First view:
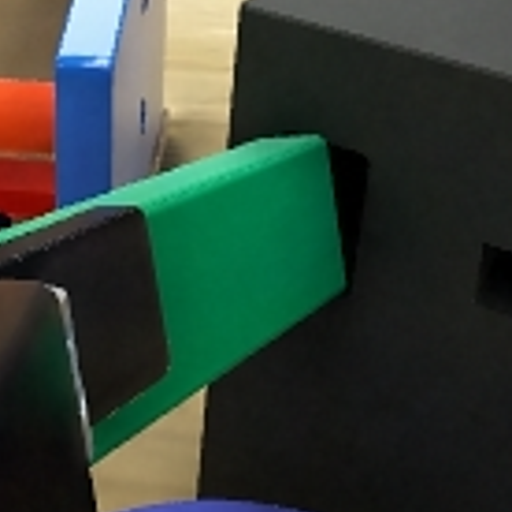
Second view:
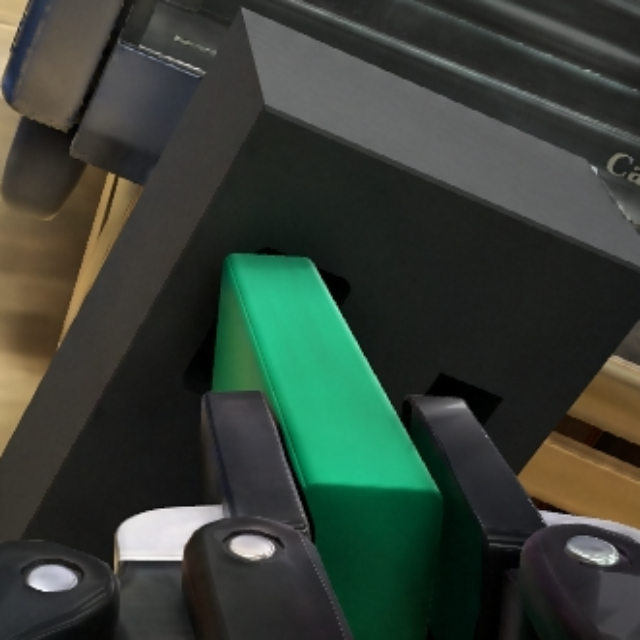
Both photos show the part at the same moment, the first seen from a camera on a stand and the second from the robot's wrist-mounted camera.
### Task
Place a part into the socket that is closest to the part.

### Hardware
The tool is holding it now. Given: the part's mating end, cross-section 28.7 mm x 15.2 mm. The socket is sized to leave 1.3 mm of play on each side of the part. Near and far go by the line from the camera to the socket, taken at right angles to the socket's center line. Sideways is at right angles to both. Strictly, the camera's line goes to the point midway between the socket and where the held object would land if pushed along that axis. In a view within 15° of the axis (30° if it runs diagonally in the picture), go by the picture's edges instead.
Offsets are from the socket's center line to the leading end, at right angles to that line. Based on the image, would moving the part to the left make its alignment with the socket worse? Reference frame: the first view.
Yes
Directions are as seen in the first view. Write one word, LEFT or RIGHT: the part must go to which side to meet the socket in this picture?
RIGHT
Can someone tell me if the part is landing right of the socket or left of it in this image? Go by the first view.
It's landing left of it.
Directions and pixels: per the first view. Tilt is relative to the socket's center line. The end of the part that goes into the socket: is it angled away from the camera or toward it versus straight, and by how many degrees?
Away from the camera, 9°
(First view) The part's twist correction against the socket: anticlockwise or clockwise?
The twist correction is clockwise.
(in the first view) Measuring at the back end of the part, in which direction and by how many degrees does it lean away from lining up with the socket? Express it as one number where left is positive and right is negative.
+10°
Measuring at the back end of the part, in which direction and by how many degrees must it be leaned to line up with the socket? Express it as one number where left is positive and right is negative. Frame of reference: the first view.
-10°
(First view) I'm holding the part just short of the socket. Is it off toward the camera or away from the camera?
It's off toward the camera.
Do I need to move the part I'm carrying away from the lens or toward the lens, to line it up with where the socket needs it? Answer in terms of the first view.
I need to move it away from the lens.
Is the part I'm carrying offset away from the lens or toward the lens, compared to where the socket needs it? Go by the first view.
It's offset toward the lens.
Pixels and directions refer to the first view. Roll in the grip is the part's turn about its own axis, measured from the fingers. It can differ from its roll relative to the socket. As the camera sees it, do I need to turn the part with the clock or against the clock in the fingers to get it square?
against
